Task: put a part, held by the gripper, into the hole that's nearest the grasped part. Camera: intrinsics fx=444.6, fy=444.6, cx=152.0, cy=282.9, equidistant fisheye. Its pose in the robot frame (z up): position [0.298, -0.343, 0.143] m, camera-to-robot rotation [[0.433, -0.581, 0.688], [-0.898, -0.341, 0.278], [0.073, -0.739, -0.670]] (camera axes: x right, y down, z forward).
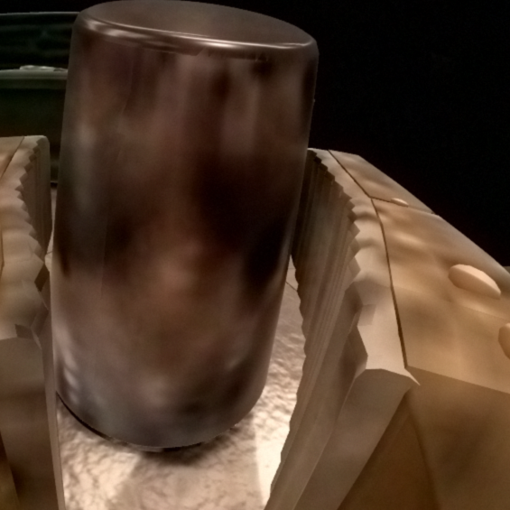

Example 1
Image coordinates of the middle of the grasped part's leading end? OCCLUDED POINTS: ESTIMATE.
[158, 347]

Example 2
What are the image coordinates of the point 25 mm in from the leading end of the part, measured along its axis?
[165, 294]

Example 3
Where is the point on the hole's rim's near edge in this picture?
[144, 451]

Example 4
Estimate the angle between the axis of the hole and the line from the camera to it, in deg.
38.7

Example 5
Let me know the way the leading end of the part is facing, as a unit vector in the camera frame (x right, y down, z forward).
[-0.07, 0.72, 0.69]

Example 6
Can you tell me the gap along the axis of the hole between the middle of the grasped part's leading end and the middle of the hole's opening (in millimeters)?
10.3

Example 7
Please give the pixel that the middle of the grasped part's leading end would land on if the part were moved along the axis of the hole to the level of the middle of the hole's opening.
[156, 365]

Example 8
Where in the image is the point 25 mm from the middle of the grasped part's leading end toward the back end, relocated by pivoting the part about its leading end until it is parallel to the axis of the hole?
[165, 293]

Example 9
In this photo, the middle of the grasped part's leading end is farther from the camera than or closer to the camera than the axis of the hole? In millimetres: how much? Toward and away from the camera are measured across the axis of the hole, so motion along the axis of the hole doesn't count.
4.3 mm closer

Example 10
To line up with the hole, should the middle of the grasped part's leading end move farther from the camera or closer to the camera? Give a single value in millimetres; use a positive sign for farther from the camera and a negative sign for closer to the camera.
4.3

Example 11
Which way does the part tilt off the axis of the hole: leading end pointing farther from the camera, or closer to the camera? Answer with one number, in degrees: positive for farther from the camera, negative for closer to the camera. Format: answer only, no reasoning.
1.5

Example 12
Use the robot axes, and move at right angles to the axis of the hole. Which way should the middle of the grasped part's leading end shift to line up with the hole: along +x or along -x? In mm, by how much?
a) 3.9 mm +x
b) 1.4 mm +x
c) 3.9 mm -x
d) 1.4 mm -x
a

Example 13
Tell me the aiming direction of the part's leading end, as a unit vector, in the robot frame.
[0.02, 0.01, -1.00]

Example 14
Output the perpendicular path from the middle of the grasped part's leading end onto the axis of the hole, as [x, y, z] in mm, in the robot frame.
[3.9, 1.6, 0.0]

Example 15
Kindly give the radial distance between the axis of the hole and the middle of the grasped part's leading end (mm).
4.3
